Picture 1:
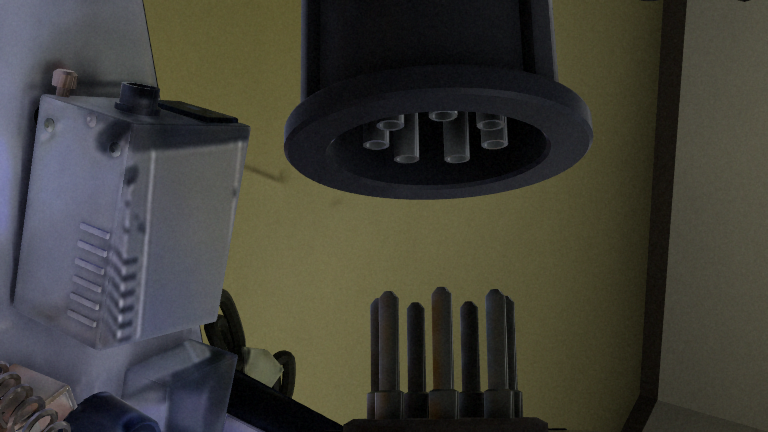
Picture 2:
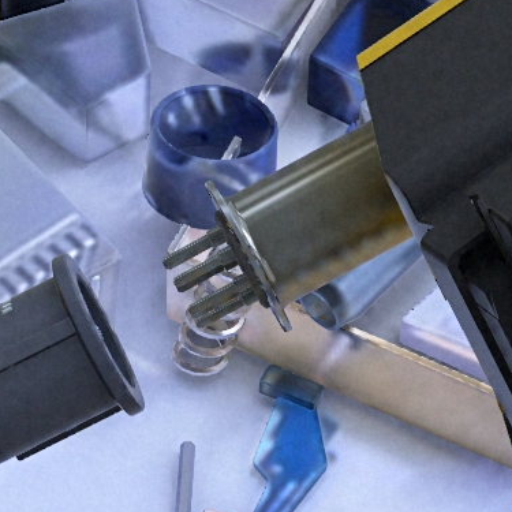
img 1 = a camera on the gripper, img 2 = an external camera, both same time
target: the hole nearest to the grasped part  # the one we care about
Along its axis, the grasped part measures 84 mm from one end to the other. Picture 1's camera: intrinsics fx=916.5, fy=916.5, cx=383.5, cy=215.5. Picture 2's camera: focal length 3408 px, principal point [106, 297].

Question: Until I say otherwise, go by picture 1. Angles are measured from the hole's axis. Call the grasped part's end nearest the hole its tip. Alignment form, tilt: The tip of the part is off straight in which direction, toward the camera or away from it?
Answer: The tip is off straight by 4° toward the camera.
